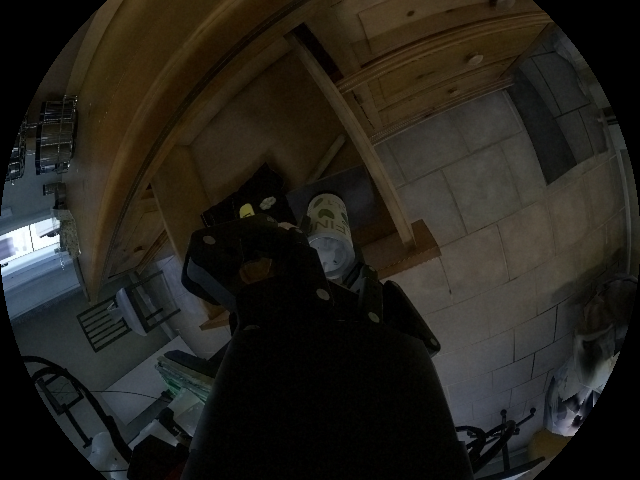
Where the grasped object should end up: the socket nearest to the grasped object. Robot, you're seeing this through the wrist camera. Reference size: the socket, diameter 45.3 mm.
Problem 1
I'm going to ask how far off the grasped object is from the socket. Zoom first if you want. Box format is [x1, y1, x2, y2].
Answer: [240, 160, 370, 290]
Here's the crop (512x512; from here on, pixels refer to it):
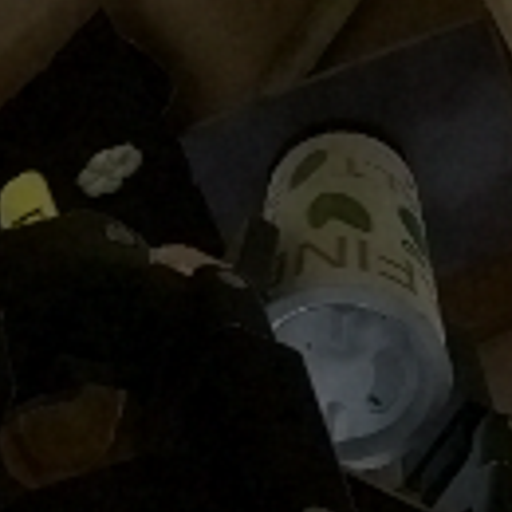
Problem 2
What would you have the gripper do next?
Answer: Tilt the grasped object's tail end 3 deg right and 8 deg up in the image, pivoting on its leading end. Shift the grasped object 2.9 mm down in the image. Then push it straight in.
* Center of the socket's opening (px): (340, 194)
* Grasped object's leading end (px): (342, 200)
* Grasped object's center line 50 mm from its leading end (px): (341, 282)
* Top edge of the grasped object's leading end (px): (343, 130)
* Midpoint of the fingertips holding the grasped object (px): (338, 312)
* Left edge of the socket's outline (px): (264, 195)
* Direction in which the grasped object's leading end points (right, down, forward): [0.03, -0.48, 0.88]
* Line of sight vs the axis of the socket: 13 deg
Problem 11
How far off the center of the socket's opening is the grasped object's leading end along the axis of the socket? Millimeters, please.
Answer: Can't tell exactly from nearly end-on: probably 0 to 25 mm. A look from the side would settle it.
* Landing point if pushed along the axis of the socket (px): (339, 185)
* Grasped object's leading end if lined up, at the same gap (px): (343, 210)
